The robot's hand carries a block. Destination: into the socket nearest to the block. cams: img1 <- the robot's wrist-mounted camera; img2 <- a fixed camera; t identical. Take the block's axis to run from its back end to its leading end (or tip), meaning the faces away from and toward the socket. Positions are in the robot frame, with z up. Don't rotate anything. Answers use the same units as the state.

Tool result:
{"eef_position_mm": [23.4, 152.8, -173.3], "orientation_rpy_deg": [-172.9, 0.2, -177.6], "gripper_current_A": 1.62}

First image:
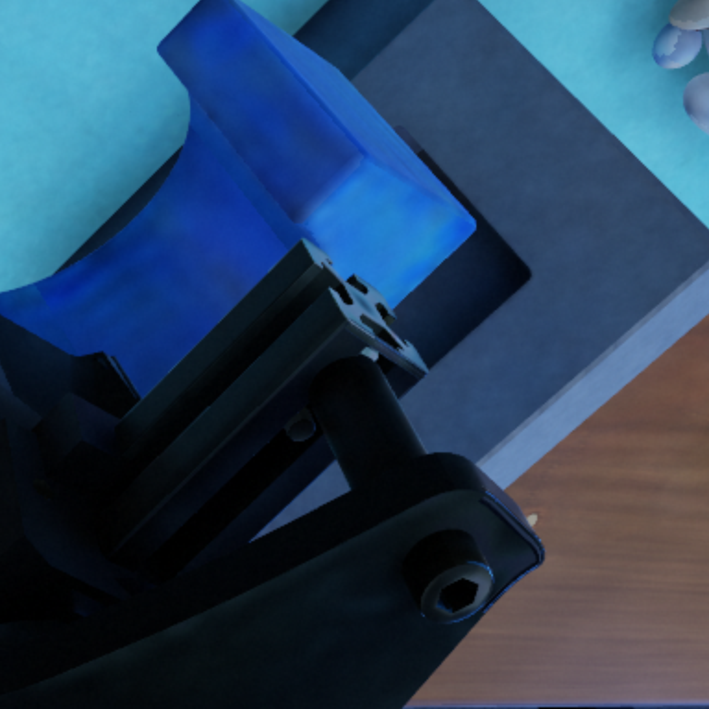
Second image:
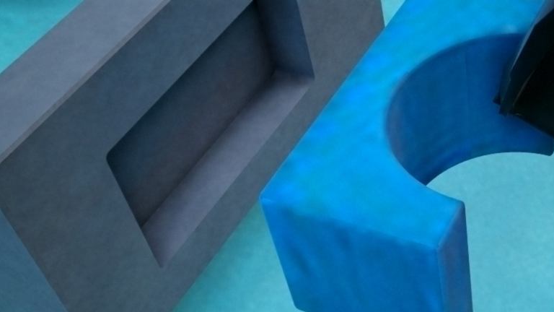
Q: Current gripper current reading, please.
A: 1.62 A
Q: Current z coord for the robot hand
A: -173.3 mm
